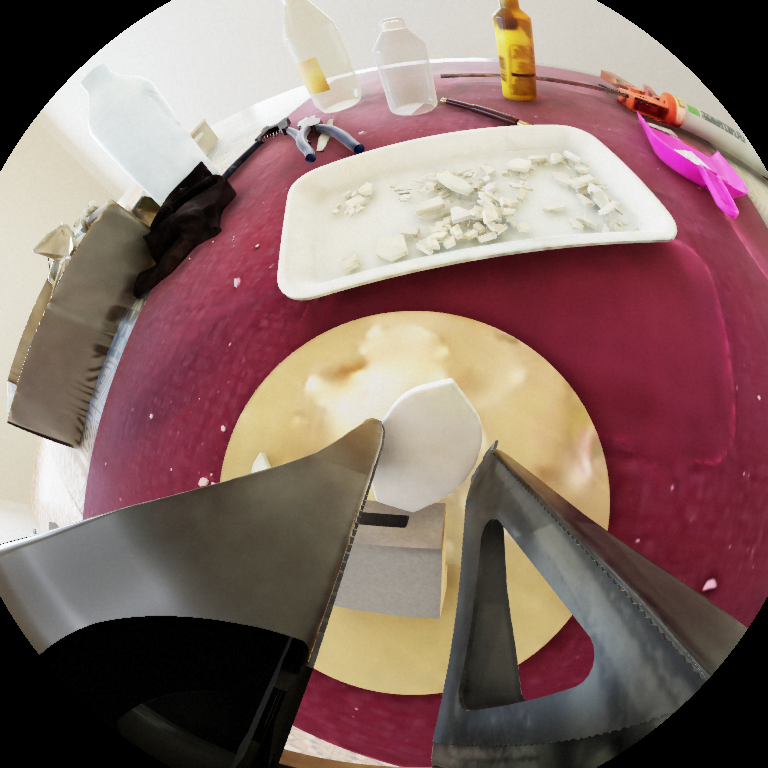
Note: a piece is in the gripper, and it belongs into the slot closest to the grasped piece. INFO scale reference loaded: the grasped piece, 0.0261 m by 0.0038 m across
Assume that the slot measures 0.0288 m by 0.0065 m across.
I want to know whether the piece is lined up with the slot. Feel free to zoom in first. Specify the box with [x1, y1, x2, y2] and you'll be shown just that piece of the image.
[250, 310, 550, 610]
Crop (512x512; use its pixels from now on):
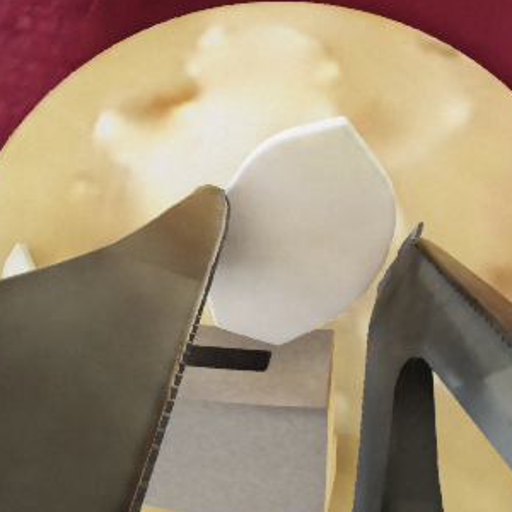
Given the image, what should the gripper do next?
Swing the piece's rear end 22° to the left and 17° further from the camera, pivoting on its leading end. Shift the piece 9.9 mm to the left and 4.7 mm further from the camera. Then slide it straight in.
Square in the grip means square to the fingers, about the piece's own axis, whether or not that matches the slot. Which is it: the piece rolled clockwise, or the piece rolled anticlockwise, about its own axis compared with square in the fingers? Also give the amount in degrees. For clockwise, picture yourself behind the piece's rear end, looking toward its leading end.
5° clockwise
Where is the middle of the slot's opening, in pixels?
(192, 355)
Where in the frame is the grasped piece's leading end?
(246, 332)
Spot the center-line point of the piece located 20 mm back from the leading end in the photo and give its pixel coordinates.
(292, 247)
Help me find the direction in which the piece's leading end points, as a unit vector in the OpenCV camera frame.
[-0.32, 0.85, 0.42]
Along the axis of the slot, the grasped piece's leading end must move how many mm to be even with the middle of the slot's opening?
7.1 mm
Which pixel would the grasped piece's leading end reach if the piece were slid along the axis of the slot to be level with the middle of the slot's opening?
(248, 364)
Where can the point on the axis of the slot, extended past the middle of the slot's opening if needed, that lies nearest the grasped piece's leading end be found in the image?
(187, 324)
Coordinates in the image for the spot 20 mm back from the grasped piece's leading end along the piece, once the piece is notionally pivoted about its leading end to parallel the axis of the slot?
(236, 225)
